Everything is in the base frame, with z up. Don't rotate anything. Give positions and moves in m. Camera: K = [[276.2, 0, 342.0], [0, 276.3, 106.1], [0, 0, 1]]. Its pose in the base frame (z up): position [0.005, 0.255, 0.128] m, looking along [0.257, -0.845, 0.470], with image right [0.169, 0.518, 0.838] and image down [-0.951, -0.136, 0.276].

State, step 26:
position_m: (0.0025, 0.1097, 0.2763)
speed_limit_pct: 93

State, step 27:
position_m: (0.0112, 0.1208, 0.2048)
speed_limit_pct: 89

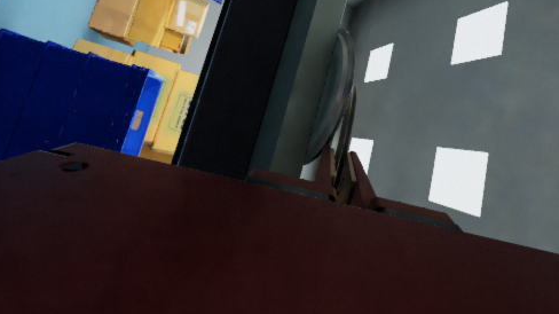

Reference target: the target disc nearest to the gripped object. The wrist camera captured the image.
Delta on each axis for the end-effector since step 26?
(0.0087, 0.0111, -0.0715)
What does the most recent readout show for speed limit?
89%
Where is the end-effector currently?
(0.0112, 0.1208, 0.2048)
